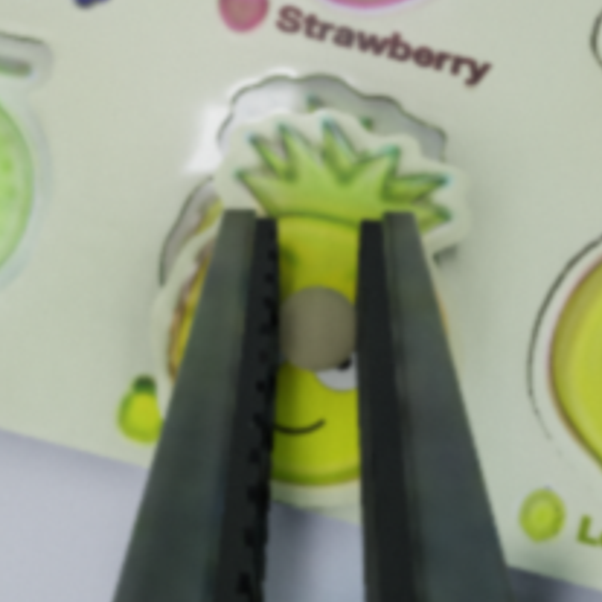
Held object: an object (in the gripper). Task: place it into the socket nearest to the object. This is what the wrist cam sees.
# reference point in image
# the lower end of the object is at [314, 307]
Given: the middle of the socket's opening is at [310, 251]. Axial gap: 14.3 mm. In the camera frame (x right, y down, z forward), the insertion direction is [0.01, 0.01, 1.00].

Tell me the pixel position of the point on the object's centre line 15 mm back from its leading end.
[314, 326]
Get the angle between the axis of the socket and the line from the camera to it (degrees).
0°
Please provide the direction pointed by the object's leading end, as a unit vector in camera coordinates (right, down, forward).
[0.01, -0.09, 1.00]
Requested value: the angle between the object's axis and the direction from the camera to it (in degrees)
10°
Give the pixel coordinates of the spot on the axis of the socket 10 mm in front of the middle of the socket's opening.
[311, 251]
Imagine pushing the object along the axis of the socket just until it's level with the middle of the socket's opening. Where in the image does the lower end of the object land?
[313, 301]
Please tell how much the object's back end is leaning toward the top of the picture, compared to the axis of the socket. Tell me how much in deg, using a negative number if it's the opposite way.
-6
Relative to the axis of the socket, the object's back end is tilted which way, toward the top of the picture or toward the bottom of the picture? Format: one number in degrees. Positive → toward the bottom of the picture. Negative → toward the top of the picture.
6
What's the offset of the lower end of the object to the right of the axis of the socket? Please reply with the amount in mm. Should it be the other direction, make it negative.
0.5
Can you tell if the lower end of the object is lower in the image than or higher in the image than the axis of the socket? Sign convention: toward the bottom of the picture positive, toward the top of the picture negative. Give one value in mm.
9.1
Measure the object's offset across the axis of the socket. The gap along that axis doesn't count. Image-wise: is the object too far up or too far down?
Too far down
